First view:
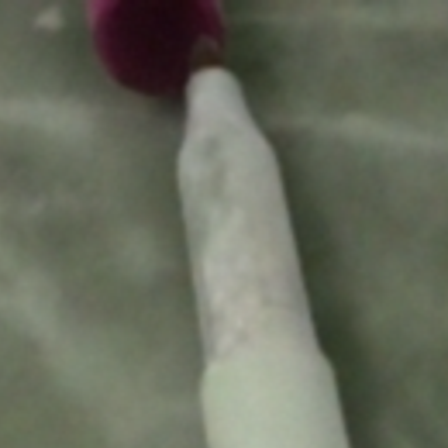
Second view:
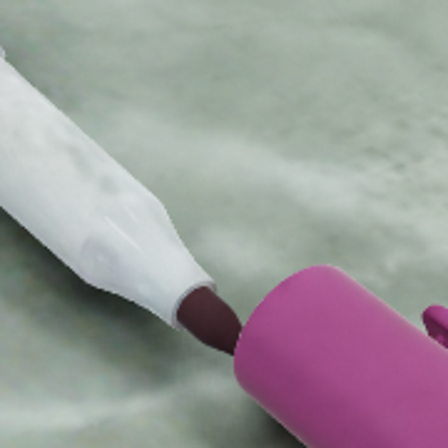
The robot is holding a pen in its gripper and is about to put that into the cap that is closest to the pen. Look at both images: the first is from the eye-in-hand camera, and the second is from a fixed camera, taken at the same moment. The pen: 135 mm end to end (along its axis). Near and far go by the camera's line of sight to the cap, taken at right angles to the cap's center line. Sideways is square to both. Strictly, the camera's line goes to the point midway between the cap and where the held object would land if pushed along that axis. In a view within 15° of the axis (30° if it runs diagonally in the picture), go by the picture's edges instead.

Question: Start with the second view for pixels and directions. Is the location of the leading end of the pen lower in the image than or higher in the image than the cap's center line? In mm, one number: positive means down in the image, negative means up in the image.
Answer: 3.2
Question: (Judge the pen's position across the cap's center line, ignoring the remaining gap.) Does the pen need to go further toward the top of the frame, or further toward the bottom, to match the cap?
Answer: Further toward the top
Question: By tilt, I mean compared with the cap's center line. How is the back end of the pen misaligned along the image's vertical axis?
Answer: Tilted up
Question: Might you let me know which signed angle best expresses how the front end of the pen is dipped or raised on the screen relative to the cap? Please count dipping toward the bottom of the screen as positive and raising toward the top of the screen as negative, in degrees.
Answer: +2°
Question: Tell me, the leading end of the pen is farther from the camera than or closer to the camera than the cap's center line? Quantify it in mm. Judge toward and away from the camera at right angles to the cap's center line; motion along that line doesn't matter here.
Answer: Closer, 1.5 mm
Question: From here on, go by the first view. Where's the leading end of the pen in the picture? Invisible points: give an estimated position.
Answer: (204, 41)
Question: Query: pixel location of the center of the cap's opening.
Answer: (160, 41)
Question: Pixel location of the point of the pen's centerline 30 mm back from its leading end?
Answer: (257, 330)
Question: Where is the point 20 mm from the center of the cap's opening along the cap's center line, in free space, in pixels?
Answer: (197, 233)
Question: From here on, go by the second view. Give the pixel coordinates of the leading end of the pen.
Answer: (245, 350)
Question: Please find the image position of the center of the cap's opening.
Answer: (292, 329)
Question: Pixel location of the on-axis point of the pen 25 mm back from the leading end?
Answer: (32, 160)
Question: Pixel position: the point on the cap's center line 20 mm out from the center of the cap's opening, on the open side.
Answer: (115, 185)
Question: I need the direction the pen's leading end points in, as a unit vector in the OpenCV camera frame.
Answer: [0.61, 0.57, -0.54]
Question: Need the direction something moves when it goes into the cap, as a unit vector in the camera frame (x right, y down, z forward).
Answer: [0.62, 0.54, -0.56]
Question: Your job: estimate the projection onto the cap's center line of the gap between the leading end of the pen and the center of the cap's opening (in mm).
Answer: 0.9 mm
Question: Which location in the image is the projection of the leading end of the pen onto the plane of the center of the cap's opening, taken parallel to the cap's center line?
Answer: (253, 357)
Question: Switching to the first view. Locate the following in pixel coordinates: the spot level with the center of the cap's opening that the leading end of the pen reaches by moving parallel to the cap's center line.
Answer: (202, 33)
